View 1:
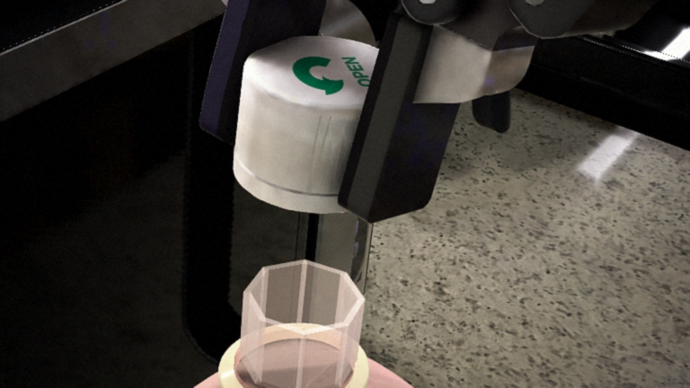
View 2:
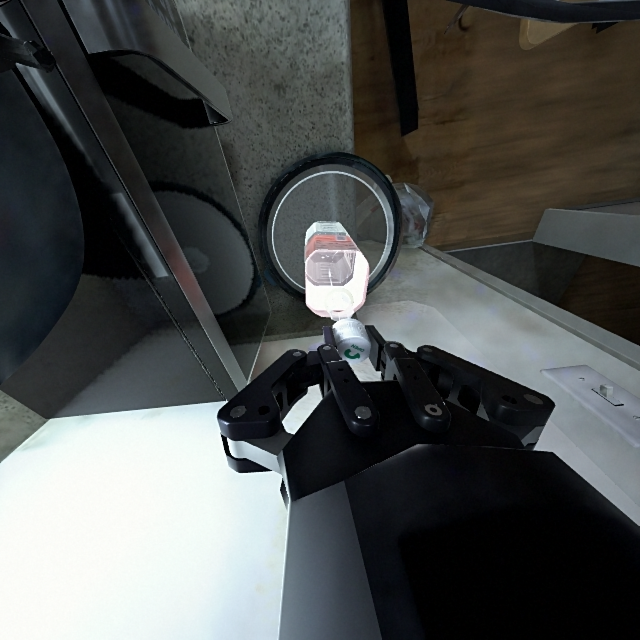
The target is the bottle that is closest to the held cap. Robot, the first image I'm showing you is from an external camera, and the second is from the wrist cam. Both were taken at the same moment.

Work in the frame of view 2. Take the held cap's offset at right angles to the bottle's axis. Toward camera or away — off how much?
2.0 mm away from the camera.

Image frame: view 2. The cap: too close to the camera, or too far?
Too far
